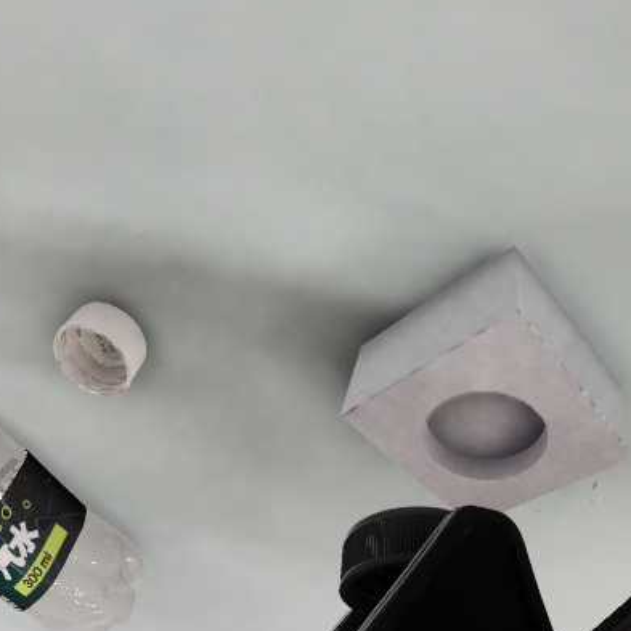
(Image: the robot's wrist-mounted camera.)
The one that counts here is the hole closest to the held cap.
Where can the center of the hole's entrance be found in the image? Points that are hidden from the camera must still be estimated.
(484, 438)
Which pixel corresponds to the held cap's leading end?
(415, 539)
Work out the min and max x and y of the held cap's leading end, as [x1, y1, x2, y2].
[344, 502, 485, 569]
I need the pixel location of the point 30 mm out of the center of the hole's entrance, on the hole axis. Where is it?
(479, 535)
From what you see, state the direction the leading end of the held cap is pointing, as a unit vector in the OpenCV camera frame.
[0.01, -0.79, 0.61]
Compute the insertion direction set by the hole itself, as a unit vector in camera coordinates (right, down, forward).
[0.15, -0.73, 0.67]
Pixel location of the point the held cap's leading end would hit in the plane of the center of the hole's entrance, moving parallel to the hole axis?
(433, 414)
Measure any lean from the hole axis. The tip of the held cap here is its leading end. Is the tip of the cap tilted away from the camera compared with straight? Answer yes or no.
no
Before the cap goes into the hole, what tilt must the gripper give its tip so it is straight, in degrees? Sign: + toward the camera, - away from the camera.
-6°
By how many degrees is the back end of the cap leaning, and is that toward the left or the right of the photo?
8°, toward the right.
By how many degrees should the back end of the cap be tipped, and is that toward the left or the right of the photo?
8°, toward the left.
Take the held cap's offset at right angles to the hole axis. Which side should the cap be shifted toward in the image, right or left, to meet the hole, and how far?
Right, 13.4 mm
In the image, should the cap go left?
No
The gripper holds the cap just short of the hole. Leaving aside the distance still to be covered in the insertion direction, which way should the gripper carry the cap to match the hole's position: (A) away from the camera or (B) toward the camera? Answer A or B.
A
